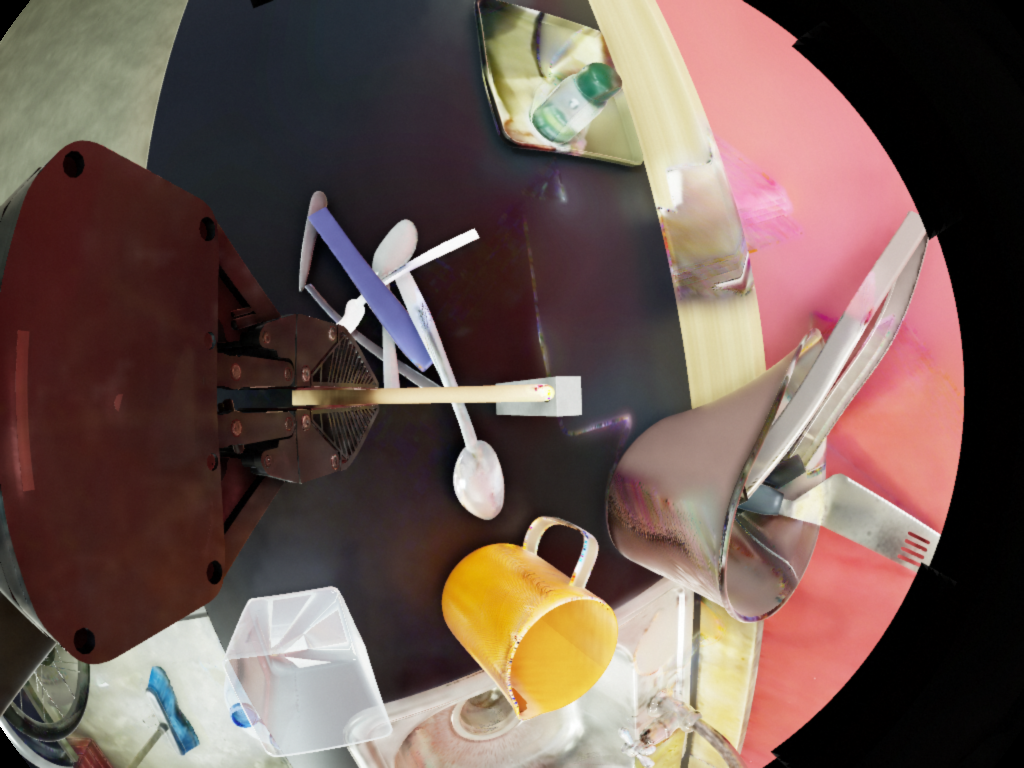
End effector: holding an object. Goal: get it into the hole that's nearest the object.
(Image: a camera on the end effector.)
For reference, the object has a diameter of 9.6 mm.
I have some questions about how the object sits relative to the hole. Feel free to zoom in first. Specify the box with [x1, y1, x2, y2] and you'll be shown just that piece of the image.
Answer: [490, 330, 590, 430]
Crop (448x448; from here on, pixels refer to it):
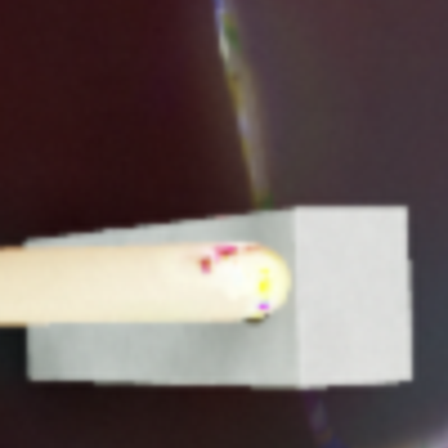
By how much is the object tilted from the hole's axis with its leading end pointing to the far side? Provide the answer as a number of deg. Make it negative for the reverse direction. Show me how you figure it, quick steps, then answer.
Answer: Leading end at [284, 280]
30 mm back along its center line: [62, 285]
If it were straight, that would be at [68, 285]
The difference has a component of 6.5 px to the far side
At about 3.81 px/mm, that's 6.5 / 3.81 = 1.7 mm
Its tail end leans asin(1.7 / 30) = 3° that way, so its leading end points to the near side
Final answer: -3
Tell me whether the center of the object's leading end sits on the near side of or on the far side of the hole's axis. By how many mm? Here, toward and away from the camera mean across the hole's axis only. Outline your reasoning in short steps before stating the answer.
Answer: Leading end at [284, 280], hole at [253, 283]
Gap along the axis ≈ 0.2 mm
Pushed straight in, it lands at [285, 280]
Its miss has a component of 32.2 px to the near side
Scale that way ≈ 4.27 px/mm
Offset = 32.2 / 4.27 = 7.5 mm
Final answer: near side, 7.5 mm
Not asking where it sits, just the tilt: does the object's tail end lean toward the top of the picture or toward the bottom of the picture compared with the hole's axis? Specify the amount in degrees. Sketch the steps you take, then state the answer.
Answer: Leading end at [284, 280]
30 mm back along its center line: [62, 285]
If it were straight, that would be at [68, 285]
The difference has a component of 0.6 px toward the bottom of the picture
At about 8.53 px/mm, that's 0.6 / 8.53 = 0.1 mm
Its tail end leans asin(0.1 / 30) = 0° that way
Final answer: 0 degrees
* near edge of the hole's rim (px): [276, 282]
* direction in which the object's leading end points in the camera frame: [0.91, -0.01, 0.41]
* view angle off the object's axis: 60 degrees
